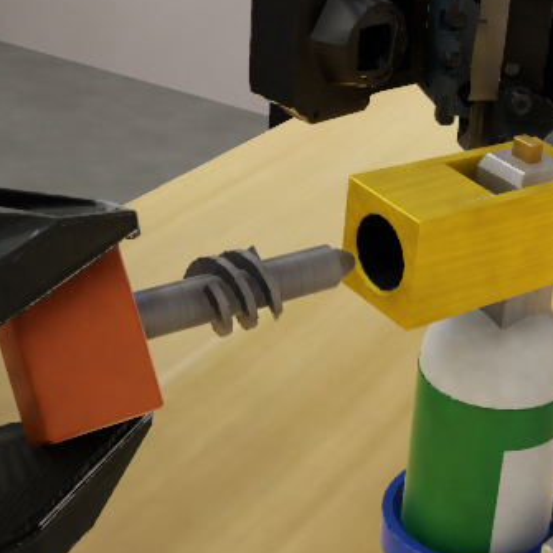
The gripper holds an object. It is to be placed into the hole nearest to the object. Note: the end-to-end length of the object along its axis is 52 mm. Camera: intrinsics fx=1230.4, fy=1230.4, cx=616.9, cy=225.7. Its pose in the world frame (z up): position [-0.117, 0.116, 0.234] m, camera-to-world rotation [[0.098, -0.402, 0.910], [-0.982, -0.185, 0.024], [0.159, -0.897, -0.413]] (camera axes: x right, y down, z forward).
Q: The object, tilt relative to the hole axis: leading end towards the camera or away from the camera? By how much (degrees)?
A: 1° towards

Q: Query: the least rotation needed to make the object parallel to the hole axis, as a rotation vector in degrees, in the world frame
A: [0, 0, 1]

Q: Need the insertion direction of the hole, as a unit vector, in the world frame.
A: [0.78, -0.62, 0.01]

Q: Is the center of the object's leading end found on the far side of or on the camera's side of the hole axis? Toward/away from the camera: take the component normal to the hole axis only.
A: camera's side

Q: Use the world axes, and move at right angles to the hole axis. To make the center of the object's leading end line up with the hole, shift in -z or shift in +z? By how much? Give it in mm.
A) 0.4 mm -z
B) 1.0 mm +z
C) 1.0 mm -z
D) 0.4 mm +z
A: C
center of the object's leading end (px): [352, 259]
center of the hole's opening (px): [377, 252]
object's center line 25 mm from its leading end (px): [204, 299]
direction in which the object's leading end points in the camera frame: [0.70, -0.21, 0.68]
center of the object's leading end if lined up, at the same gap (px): [346, 261]
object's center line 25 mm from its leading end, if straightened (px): [206, 299]
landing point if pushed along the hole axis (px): [384, 251]
